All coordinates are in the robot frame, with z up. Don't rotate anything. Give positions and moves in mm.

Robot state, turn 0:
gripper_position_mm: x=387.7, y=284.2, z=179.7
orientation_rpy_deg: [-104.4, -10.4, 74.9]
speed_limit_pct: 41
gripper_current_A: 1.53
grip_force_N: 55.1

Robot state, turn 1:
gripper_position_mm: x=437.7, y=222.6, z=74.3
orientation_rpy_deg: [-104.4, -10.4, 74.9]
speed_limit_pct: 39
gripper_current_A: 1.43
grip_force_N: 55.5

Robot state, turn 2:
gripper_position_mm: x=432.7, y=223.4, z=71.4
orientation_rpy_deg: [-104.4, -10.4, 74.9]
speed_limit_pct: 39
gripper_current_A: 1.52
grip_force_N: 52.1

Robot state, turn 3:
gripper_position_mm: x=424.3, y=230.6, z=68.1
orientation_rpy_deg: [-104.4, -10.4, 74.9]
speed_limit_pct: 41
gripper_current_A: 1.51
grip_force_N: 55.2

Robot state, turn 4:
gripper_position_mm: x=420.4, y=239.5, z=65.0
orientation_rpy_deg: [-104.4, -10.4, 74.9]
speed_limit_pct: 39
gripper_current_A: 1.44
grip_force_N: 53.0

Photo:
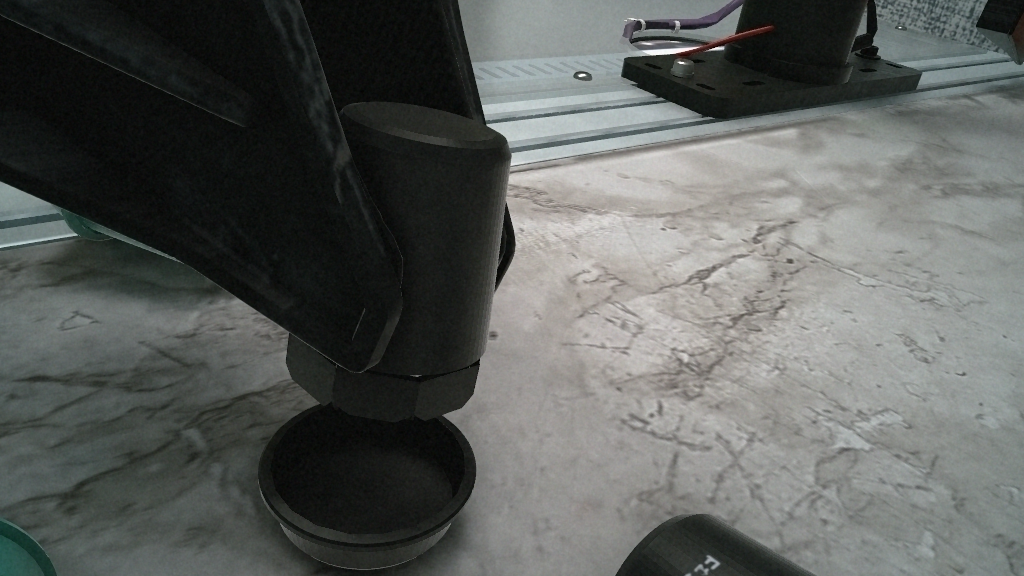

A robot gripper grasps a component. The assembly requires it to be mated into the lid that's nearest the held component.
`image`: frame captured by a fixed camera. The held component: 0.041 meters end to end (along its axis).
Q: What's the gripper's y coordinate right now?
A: 239.5
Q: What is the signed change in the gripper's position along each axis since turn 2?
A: x=-12.3, y=16.1, z=-6.4
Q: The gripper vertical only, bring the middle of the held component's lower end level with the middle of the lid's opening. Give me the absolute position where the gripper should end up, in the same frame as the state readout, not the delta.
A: x=420.4, y=239.5, z=47.1
